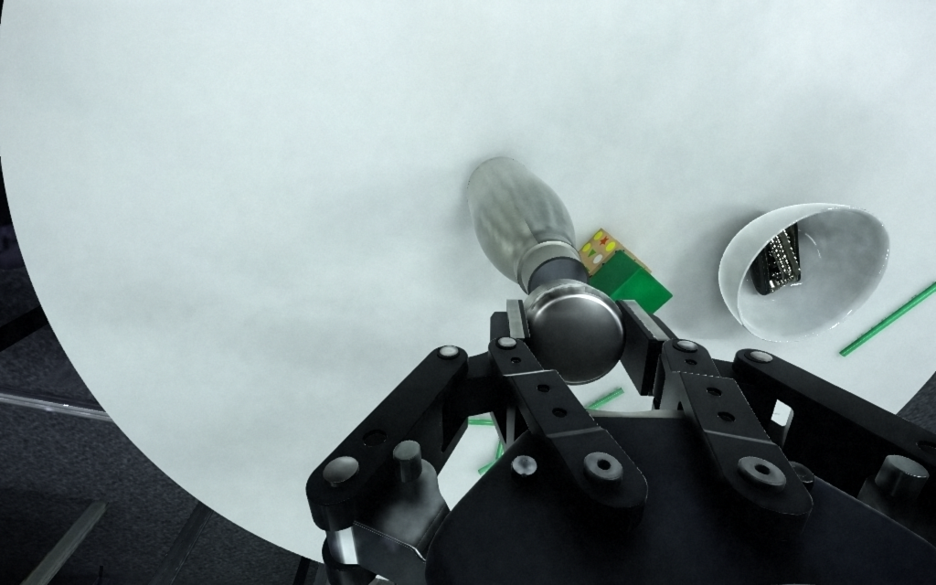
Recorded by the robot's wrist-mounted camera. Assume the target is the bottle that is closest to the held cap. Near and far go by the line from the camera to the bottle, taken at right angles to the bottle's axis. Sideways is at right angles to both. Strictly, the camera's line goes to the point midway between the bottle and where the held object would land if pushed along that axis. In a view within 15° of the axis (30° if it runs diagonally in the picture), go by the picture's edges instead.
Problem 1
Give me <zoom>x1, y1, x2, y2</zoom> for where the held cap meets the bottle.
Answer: <zoom>450, 200, 660, 410</zoom>
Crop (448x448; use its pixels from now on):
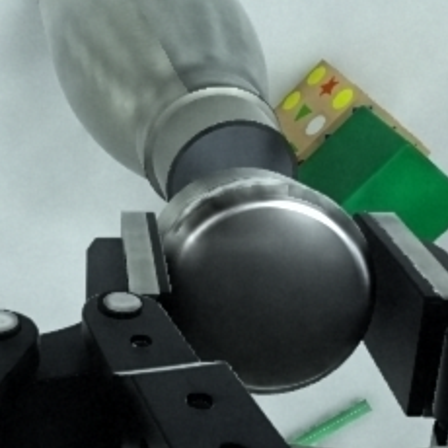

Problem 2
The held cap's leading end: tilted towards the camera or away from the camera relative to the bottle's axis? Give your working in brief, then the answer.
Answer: Leading end at [240, 261]
20 mm back along its center line: [261, 285]
If it were straight, that would be at [270, 317]
The difference has a component of 28.7 px towards the camera
At about 4.44 px/mm, that's 28.7 / 4.44 = 6.5 mm
Its rear end leans asin(6.5 / 20) = 19° that way, so its leading end points away from the camera
=> Away

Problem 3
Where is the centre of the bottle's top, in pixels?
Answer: [232, 182]

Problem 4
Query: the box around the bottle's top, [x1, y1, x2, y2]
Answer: [166, 119, 298, 240]

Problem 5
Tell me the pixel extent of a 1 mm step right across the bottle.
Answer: 4.3

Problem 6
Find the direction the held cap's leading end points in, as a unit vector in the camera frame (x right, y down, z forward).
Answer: [0.05, -0.14, 0.99]

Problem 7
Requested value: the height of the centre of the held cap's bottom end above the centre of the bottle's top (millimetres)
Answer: 31.5 mm

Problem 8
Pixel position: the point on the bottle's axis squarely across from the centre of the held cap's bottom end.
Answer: [274, 247]

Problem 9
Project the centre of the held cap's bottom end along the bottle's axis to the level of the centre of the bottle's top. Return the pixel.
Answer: [203, 194]
